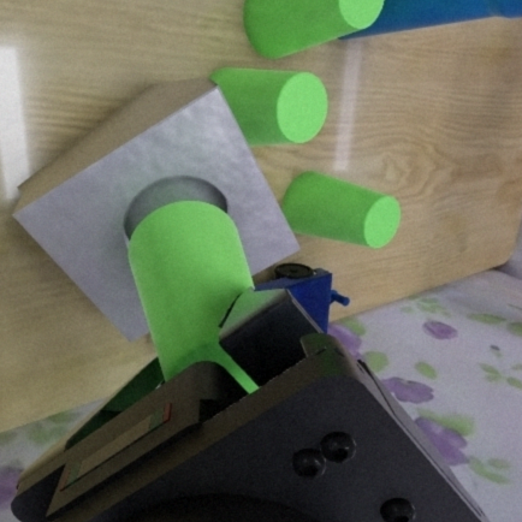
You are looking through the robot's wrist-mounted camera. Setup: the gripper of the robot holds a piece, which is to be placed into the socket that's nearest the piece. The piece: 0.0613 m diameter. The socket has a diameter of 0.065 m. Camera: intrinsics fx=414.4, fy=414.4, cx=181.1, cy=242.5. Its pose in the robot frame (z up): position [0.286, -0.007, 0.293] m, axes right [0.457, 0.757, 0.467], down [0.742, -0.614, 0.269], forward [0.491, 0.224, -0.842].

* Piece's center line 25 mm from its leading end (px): (193, 278)
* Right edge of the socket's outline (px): (232, 213)
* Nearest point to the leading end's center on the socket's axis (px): (183, 245)
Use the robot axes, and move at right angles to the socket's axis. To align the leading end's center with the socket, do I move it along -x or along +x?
-x
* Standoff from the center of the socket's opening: 21.2 mm
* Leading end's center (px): (184, 250)
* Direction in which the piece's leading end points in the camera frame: [-0.17, -0.56, 0.81]
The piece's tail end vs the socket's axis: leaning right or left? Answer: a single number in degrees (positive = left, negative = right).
-1
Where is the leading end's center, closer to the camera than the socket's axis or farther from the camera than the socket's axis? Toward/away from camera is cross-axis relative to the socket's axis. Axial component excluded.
Farther
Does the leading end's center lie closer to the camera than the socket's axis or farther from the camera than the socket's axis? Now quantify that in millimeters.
2.8 mm farther
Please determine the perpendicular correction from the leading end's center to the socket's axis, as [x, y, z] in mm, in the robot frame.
[-2.7, 0.8, 0.3]
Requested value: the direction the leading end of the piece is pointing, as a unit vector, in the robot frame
[-0.09, 0.40, -0.91]
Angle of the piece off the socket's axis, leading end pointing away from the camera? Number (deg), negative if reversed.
-5
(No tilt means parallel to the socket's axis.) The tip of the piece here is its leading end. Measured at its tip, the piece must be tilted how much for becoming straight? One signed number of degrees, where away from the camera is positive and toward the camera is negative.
+5°
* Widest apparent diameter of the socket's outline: 111 px
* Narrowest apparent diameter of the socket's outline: 97 px
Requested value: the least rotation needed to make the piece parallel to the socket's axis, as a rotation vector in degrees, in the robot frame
[0, -5, -2]
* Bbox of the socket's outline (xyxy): [123, 175, 232, 273]
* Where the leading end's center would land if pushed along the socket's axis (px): (179, 232)
